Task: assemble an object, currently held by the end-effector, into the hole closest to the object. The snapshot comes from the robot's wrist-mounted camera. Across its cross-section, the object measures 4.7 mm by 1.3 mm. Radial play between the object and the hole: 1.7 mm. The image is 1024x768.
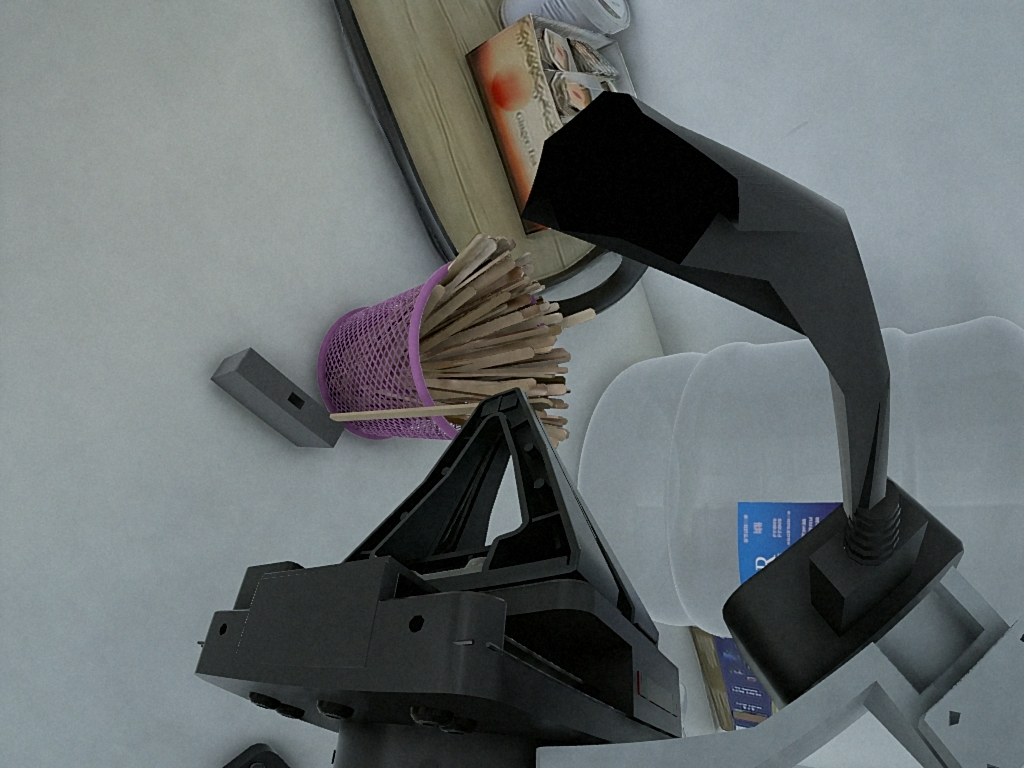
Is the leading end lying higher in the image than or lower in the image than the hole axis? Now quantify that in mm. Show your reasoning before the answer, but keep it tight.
Leading end at (332, 417), hole at (296, 400)
Gap along the axis ≈ 23.5 mm
Pushed straight in, it lands at (309, 419)
Its miss has a component of 19.5 px toward the bottom of the picture
Scale that way ≈ 2.17 px/mm
Offset = 19.5 / 2.17 = 9.0 mm
So: lower, 9.0 mm
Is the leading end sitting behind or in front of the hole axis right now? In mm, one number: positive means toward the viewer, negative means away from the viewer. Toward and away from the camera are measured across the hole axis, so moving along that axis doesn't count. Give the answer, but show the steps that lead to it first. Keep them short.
Leading end at (332, 417), hole at (296, 400)
Gap along the axis ≈ 23.5 mm
Pushed straight in, it lands at (309, 419)
Its miss has a component of 11.2 px away from the viewer
Scale that way ≈ 1.92 px/mm
Offset = 11.2 / 1.92 = 5.8 mm
So: -5.8
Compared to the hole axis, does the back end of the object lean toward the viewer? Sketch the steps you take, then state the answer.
If it were straight, the object would be seen about 28° from end-on
It's seen about 35° from end-on
Its back end leans 35 - 28 = 7° away from the viewer, so its leading end points toward the viewer
So: no
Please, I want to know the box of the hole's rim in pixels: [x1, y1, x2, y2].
[287, 391, 305, 410]
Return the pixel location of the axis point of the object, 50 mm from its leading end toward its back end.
(411, 412)
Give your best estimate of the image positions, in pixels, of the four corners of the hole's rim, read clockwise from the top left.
(292, 391), (305, 401), (300, 410), (287, 399)
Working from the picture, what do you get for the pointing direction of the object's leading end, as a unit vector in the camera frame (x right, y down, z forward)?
[-0.81, 0.08, 0.58]
